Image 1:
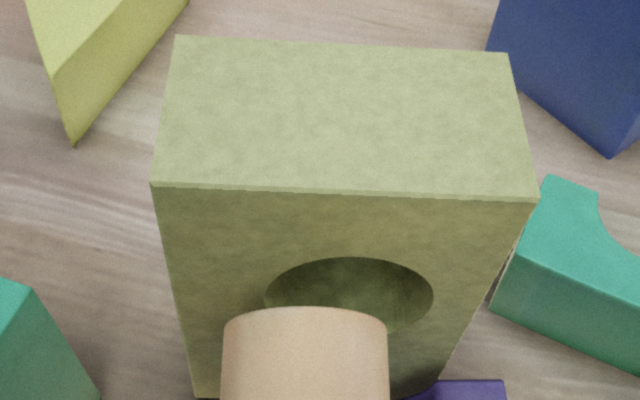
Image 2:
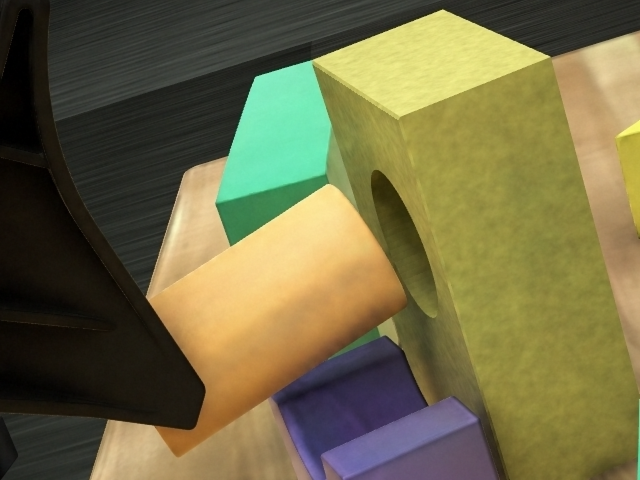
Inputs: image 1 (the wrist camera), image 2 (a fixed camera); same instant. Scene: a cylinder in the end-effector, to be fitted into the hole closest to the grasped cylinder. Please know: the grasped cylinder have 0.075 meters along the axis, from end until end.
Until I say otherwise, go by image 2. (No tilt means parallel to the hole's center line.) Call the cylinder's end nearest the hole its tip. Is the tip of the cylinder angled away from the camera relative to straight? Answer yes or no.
no

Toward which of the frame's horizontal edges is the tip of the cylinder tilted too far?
Toward the top edge

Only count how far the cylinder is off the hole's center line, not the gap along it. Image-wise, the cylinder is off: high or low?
High

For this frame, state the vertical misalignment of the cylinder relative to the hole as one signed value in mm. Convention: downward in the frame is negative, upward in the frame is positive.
+3.5 mm

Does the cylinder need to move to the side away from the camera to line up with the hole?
No
